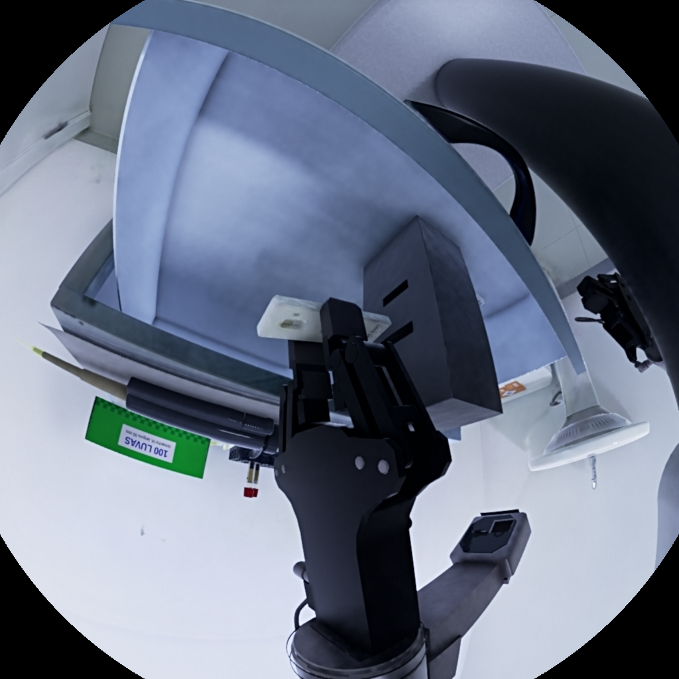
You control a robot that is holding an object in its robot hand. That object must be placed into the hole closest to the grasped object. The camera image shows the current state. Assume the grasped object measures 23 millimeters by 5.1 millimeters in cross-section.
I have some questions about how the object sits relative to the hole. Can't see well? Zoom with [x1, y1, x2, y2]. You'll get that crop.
[220, 200, 430, 410]
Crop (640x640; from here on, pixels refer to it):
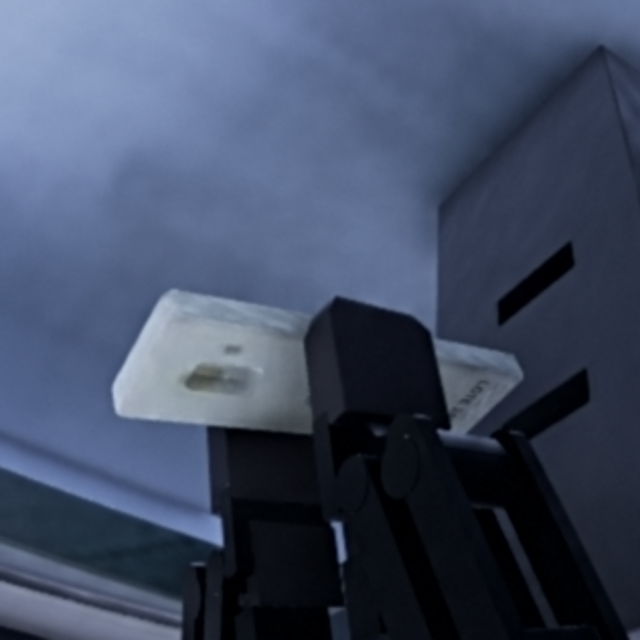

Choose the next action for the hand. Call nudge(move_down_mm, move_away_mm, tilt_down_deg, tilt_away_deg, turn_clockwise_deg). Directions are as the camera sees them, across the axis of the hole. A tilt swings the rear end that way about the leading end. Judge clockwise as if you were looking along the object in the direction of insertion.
nudge(-2.6, 0.9, -11, 15, 11)

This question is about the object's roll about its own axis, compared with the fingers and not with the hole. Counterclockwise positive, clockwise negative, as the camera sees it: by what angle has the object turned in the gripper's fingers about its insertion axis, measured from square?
10°

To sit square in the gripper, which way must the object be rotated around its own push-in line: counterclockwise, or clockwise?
It must be rotated clockwise, by 10 degrees.

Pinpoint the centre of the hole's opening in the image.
(543, 413)

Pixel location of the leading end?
(483, 402)

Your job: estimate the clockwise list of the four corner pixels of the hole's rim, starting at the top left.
(501, 424), (586, 366), (590, 401), (501, 457)

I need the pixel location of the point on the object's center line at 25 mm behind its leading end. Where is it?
(379, 387)

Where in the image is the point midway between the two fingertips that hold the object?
(308, 362)

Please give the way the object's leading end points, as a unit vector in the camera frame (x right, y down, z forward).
[0.79, 0.08, 0.60]

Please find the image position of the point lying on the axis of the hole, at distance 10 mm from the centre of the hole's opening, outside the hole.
(504, 396)

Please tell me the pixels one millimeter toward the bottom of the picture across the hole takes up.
5.1

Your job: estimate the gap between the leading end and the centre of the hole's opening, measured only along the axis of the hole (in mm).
14 mm

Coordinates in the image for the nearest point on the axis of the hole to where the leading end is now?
(486, 388)

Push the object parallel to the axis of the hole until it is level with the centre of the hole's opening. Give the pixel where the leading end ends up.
(540, 426)

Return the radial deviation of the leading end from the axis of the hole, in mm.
3 mm
